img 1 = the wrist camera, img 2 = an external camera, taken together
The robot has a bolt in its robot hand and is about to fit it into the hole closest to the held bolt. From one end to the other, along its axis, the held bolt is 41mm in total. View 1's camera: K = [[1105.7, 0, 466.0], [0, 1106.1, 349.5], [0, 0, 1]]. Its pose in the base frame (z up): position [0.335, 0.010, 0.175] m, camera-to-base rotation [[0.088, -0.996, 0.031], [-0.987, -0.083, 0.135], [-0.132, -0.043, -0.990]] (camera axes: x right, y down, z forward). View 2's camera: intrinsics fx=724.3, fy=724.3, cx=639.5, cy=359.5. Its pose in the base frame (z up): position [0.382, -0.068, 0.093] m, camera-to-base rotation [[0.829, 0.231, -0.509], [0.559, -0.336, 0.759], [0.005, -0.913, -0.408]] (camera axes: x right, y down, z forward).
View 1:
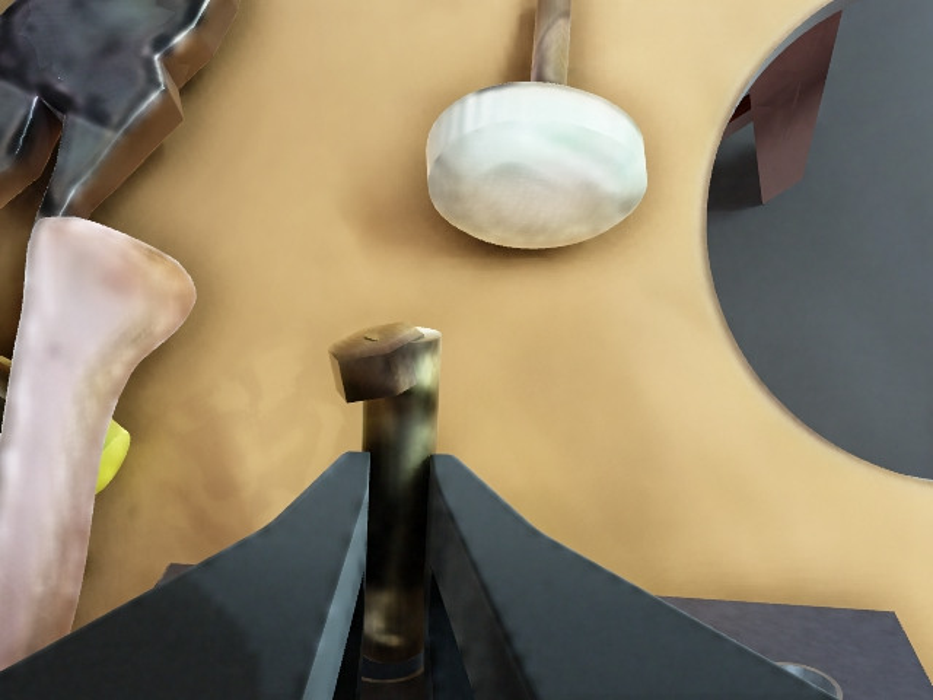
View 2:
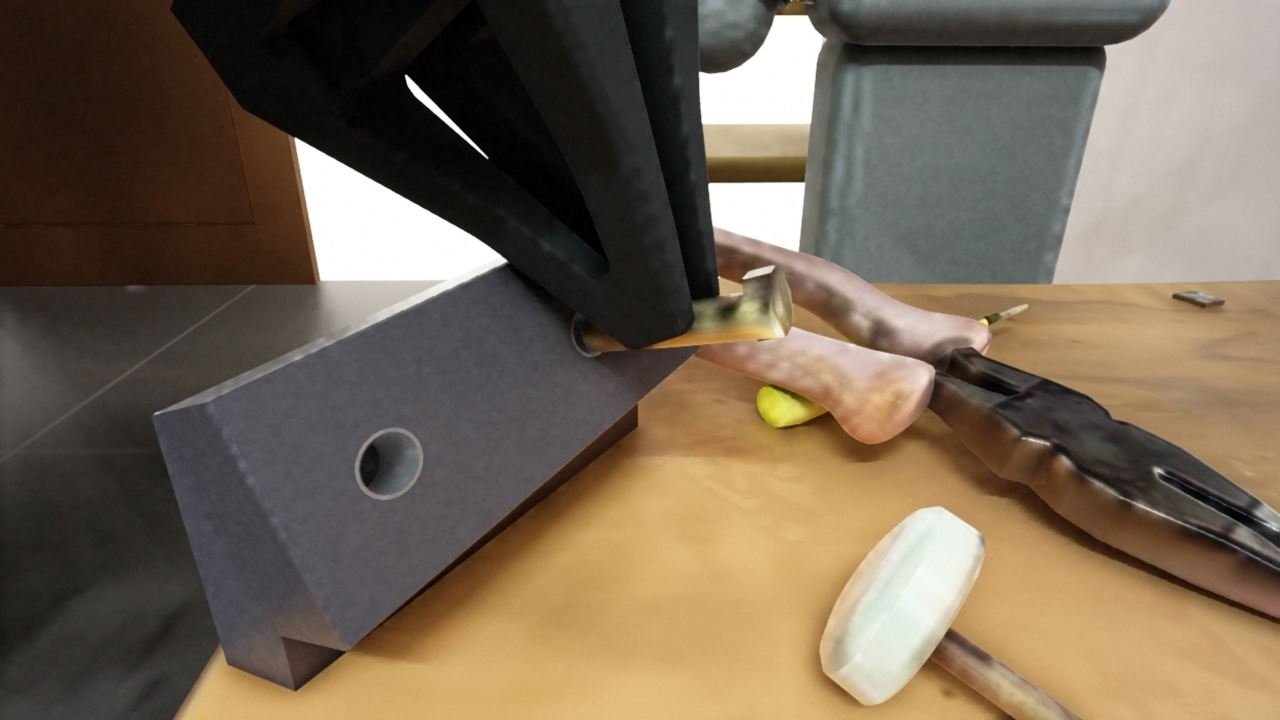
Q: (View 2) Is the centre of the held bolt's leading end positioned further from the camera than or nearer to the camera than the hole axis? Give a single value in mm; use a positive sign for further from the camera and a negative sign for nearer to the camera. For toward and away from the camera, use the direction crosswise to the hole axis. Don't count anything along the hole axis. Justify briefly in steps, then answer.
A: View 2: leading end at (592, 332), hole at (590, 331)
View 1: leading end at (390, 651), hole at (384, 657)
Let g be the gap along the axis, d the offset away from view 2's camera, and s the offset downward in view 2
s ≈ 0.2 mm
In view 2 it looks 0.3 mm out along the axis: 0.74 g + 0.67 d = 0.3
In view 1 it looks 0.7 mm across the axis (right is positive): -0.92 d + 0.38 s = 0.7
Solving: g = 1.0 mm, d = -0.7 mm
=> -0.7

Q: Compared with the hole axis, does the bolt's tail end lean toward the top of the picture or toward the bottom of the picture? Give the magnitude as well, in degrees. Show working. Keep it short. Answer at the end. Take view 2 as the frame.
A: Leading end at (592, 332)
30 mm back along its center line: (727, 317)
If it were straight, that would be at (723, 304)
The difference has a component of 13.9 px toward the bottom of the picture
At about 5.98 px/mm, that's 13.9 / 5.98 = 2.3 mm
Its tail end leans asin(2.3 / 30) = 4° that way, so its leading end points toward the top of the picture
=> 4° down

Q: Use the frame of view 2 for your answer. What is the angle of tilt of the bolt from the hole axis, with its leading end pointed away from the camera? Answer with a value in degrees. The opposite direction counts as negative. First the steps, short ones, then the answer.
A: Leading end at (592, 332)
30 mm back along its center line: (727, 317)
If it were straight, that would be at (723, 304)
The difference has a component of 2.0 px further from the camera
At about 3.13 px/mm, that's 2.0 / 3.13 = 0.6 mm
Its tail end leans asin(0.6 / 30) = 1° that way, so its leading end points nearer to the camera
=> -1
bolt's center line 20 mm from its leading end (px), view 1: (393, 499)
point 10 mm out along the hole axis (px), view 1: (384, 587)
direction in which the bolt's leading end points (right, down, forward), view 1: [-0.04, 0.96, 0.27]
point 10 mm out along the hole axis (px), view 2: (629, 323)
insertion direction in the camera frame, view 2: [-0.77, 0.13, 0.62]
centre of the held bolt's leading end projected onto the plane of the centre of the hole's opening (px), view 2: (588, 332)
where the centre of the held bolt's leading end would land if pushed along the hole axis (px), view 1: (390, 658)

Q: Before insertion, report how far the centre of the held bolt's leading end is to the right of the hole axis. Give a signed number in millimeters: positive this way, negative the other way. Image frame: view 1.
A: 0.7

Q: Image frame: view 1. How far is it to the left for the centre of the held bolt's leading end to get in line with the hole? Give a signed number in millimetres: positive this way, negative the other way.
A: 0.7
